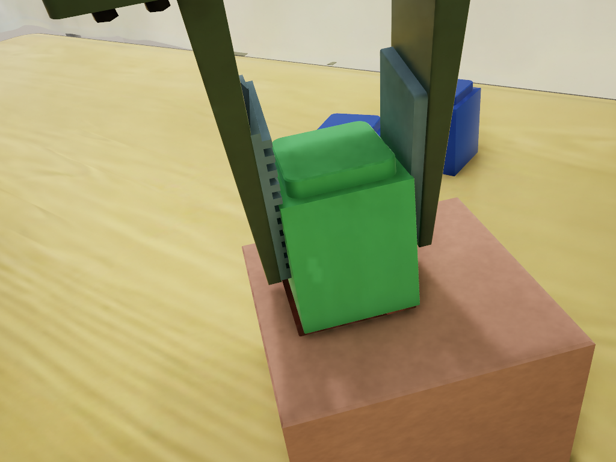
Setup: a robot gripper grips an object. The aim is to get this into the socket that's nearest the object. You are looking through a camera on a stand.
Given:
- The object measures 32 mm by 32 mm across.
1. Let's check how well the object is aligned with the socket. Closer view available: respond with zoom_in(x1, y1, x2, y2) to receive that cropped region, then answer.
zoom_in(250, 70, 540, 360)
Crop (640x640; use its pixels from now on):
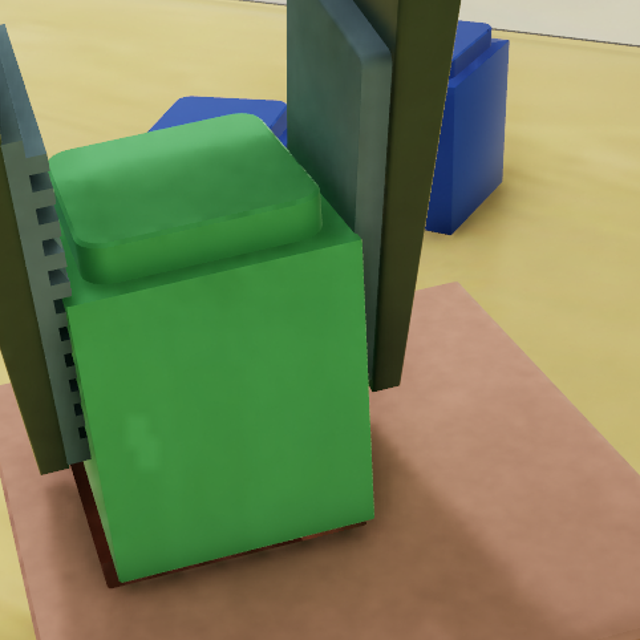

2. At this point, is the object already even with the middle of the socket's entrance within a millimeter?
Yes

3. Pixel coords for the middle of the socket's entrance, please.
(203, 475)

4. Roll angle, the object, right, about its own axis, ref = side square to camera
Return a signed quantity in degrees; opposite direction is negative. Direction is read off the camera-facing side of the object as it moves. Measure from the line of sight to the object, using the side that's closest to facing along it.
11

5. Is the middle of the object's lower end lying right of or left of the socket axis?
Right

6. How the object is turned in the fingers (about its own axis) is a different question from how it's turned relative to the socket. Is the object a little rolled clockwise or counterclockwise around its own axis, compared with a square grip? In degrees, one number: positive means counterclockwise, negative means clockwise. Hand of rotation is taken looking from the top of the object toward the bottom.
0

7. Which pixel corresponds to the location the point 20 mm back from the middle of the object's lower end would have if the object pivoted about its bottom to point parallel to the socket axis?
(200, 347)

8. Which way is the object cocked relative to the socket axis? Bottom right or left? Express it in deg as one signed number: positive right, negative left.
1

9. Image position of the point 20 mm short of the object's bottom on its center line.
(197, 346)

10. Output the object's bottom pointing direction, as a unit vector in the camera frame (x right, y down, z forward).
[0.14, 0.83, 0.54]

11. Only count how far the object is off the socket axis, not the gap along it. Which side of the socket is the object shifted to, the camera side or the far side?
The camera side, 0.9 mm.

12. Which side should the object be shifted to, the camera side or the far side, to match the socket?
The far side, 0.9 mm.

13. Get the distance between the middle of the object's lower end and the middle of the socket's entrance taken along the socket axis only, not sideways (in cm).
0.08

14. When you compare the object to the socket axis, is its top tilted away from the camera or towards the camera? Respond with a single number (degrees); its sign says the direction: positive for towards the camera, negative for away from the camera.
-1

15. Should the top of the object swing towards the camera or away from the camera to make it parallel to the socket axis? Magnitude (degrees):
1 degree towards

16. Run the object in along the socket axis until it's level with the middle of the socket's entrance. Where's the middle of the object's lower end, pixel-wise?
(214, 478)

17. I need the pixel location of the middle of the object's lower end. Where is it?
(214, 474)

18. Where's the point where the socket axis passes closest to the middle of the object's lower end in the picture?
(202, 471)
